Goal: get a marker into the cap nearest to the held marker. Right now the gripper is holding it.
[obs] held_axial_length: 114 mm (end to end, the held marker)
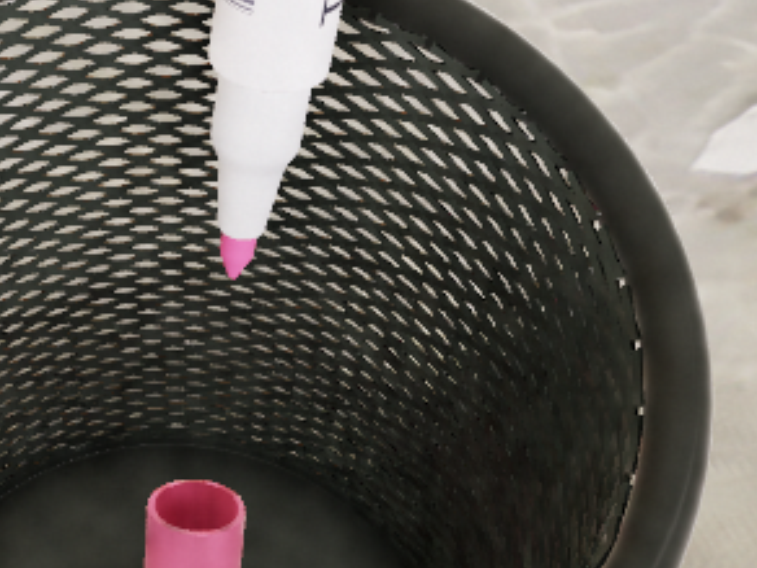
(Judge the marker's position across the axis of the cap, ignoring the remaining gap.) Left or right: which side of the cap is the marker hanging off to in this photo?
right

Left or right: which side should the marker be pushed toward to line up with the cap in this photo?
left

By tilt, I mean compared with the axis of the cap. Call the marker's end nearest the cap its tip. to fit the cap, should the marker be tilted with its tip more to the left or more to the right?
right

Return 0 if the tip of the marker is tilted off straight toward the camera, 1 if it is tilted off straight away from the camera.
1

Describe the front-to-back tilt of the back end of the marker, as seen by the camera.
Leaning toward the camera

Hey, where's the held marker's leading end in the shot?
(232, 276)

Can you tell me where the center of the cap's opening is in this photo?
(196, 506)

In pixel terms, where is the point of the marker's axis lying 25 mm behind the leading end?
(269, 53)

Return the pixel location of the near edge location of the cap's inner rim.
(194, 531)

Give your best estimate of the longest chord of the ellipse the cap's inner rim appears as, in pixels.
85 px

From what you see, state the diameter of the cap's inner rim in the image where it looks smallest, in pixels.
48 px

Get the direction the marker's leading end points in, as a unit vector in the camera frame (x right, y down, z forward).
[-0.06, 0.74, 0.67]

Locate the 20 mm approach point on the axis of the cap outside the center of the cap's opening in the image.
(207, 346)

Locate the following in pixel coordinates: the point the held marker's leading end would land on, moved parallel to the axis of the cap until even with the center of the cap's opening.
(215, 500)
